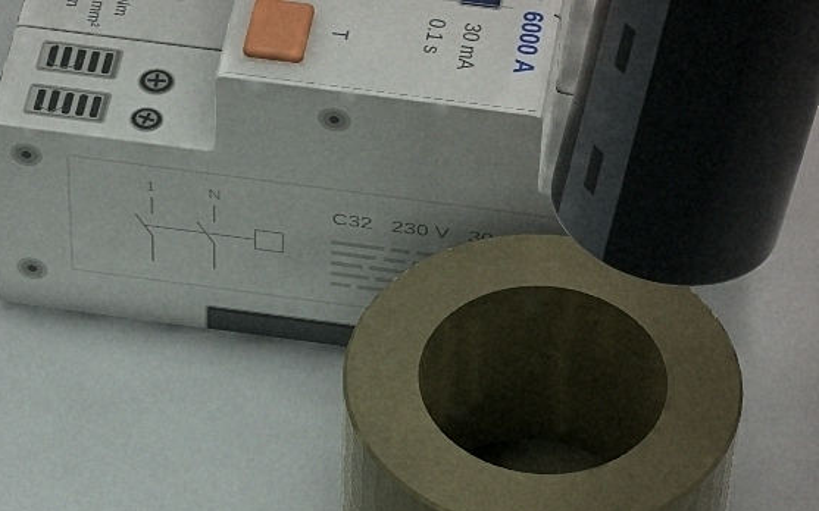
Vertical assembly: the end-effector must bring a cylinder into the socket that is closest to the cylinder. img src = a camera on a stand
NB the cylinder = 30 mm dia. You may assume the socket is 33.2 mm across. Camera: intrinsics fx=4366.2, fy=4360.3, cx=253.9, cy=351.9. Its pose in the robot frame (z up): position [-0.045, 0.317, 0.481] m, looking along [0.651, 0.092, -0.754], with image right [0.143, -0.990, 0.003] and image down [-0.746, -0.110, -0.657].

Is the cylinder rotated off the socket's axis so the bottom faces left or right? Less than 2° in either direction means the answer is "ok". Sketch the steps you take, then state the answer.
Bottom at (663, 215)
30 mm back along its center line: (713, 29)
If it were straight, that would be at (681, 49)
The difference has a component of 30.8 px right
At about 8.12 px/mm, that's 30.8 / 8.12 = 3.8 mm
Its rear end leans asin(3.8 / 30) = 7° that way, so its bottom points left
So: left
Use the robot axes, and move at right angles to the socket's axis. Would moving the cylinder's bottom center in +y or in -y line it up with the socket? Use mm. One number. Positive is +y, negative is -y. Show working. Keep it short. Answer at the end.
Move right ≈ -13.6 mm, along [0.02, -1.00, 0.00]
Move away from the camera ≈ -3.4 mm, along [1.00, 0.02, 0.00]
y: -13.6 × -1.0 + -3.4 × 0.02 = 13.5 mm
So: 13.5
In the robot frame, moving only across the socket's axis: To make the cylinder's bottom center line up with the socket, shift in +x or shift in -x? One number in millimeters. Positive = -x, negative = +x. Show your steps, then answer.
Move right ≈ -13.6 mm, along [0.02, -1.00, 0.00]
Move away from the camera ≈ -3.4 mm, along [1.00, 0.02, 0.00]
x: -13.6 × 0.02 + -3.4 × 1.0 = -3.7 mm
So: 3.7
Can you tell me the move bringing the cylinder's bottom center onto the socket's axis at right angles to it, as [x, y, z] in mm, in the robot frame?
[-3.6, 13.6, 0.0]
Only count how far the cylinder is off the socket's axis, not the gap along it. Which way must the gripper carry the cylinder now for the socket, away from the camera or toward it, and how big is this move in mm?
Toward the camera, 3.4 mm.
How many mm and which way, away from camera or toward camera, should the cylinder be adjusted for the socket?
3.4 mm toward the camera.
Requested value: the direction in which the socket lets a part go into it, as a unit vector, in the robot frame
[0.00, 0.00, -1.00]
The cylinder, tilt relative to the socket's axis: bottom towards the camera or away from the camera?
towards
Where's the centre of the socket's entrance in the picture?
(542, 378)
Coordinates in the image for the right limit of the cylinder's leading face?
(777, 237)
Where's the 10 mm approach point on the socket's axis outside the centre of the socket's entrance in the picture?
(546, 328)
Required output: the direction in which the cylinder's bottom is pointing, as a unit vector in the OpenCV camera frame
[-0.15, 0.75, 0.65]
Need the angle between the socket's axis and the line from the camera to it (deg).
41°
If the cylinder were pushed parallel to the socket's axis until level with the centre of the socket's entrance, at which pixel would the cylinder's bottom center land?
(646, 369)
